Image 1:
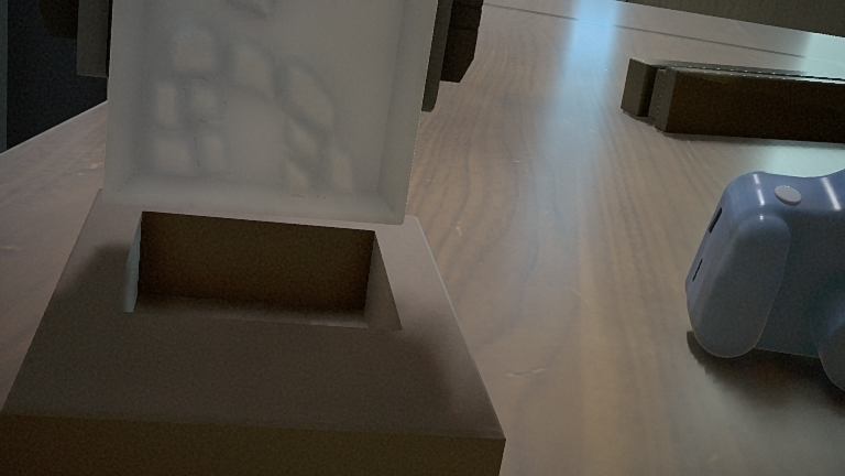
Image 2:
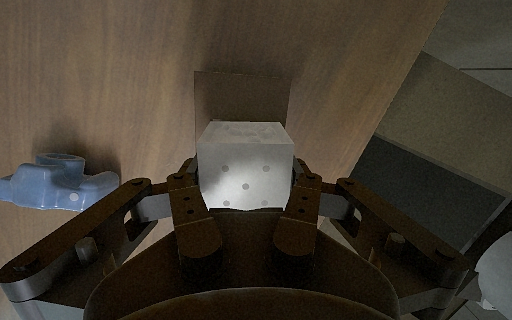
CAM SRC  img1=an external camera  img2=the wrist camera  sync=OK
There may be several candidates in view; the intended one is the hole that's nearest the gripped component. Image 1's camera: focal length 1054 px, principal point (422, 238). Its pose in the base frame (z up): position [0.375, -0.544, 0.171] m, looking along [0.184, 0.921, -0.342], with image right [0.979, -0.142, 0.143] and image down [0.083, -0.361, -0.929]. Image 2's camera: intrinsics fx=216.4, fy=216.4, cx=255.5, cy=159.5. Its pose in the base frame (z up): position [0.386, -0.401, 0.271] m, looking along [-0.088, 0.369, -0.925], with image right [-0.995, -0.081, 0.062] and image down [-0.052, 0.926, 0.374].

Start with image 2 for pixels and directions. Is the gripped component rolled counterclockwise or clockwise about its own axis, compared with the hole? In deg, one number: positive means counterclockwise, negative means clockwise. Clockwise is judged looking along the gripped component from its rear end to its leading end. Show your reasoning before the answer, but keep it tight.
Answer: Across its leading end, its midline runs from (211, 154) to (277, 154)
Matched to the hole, that would run from (211, 152) to (277, 156)
So it's rolled about 3° counterclockwise
Answer: 3
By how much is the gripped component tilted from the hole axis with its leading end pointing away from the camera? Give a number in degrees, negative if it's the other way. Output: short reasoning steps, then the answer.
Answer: If it were straight, the gripped component would be seen about 20° from end-on
It's seen about 21° from end-on
Its rear end leans 21 - 20 = 1° away from the camera, so its leading end points toward the camera
Answer: -1
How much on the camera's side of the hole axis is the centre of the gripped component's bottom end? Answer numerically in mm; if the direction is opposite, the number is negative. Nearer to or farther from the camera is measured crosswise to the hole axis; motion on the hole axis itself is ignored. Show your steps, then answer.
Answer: Image 2: leading end at (245, 154), hole at (239, 150)
Image 1: leading end at (250, 171), hole at (260, 265)
Let g be the gap along the axis, d the offset away from image 2's camera, and s the offset to the right in image 2
s ≈ 4.4 mm
In image 2 it looks 2.8 mm out along the axis: 0.33 g + 0.94 d - 0.03 s = 2.8
In image 1 it looks 18.5 mm out along the axis: 0.92 g + 0.38 d - 0.04 s = 18.5
Solving: g = 22.2 mm, d = -4.7 mm
Answer: 4.7
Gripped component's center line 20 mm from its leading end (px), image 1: (260, 72)
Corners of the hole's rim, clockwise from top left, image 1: (142, 210), (374, 230), (403, 330), (111, 310)
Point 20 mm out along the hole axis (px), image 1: (269, 175)
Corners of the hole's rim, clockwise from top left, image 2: (209, 118), (272, 122), (266, 178), (209, 176)
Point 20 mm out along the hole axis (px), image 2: (239, 158)
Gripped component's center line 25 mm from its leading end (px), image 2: (245, 167)
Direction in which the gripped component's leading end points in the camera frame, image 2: [-0.05, -0.39, 0.92]
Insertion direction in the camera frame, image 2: [-0.06, -0.37, 0.93]
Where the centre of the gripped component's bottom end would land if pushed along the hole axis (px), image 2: (244, 145)
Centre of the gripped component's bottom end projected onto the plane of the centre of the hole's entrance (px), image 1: (241, 273)
